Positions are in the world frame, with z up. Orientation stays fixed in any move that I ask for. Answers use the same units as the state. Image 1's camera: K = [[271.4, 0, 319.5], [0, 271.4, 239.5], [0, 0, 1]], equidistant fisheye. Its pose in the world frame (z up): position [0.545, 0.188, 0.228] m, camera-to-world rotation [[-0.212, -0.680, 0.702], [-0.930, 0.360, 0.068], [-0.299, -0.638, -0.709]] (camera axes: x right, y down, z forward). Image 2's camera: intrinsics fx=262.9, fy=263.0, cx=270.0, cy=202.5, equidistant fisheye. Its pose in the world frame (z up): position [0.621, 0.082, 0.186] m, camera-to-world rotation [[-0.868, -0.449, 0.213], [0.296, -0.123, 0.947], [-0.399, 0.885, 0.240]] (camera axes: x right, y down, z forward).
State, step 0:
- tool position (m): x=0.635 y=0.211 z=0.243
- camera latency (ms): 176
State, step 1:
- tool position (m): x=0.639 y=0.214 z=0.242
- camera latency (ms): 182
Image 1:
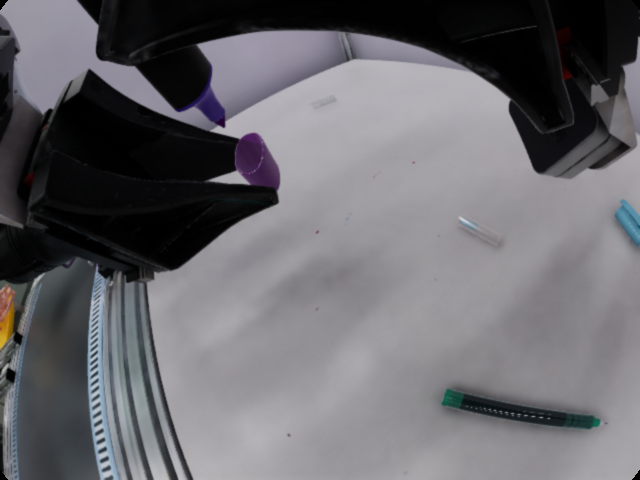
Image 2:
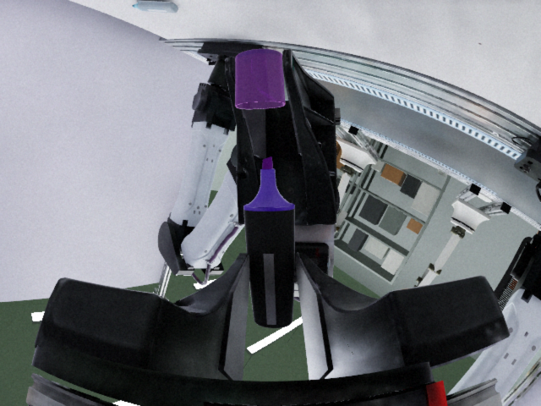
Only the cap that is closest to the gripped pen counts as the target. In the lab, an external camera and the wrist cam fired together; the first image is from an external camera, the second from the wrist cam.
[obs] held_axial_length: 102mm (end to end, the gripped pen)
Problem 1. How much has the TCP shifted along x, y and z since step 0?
x=0.004 y=0.003 z=-0.001
